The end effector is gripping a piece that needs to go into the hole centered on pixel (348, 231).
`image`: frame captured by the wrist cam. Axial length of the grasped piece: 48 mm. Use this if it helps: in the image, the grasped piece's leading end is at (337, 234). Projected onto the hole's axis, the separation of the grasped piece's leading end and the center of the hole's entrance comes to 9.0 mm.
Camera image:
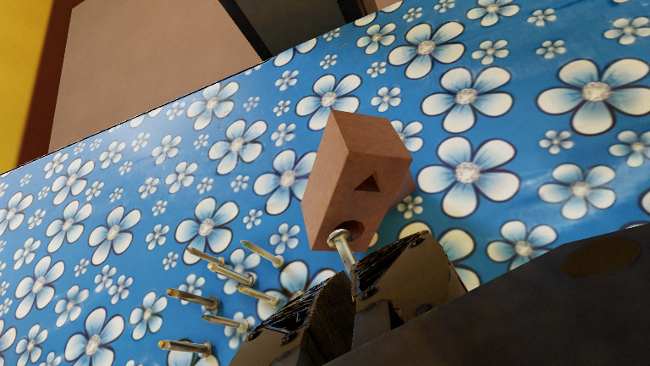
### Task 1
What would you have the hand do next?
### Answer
Swing the piece's tail end 7° to the left and 7° toward the viewer, pivoting on its leading end. Move the piece 5.6 mm to the right and 11.4 mm away from the viewer. Then slide it straight in.

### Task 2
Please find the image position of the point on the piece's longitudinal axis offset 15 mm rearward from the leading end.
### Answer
(349, 261)

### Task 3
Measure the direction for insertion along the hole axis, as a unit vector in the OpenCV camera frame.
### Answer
[-0.20, -0.64, 0.74]

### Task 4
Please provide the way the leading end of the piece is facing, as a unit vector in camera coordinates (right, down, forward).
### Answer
[-0.34, -0.68, 0.65]

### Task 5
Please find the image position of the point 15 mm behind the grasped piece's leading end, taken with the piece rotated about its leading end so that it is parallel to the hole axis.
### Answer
(345, 260)

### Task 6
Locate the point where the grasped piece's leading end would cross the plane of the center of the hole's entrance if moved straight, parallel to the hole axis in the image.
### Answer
(333, 220)

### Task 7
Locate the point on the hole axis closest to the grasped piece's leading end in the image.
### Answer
(353, 245)
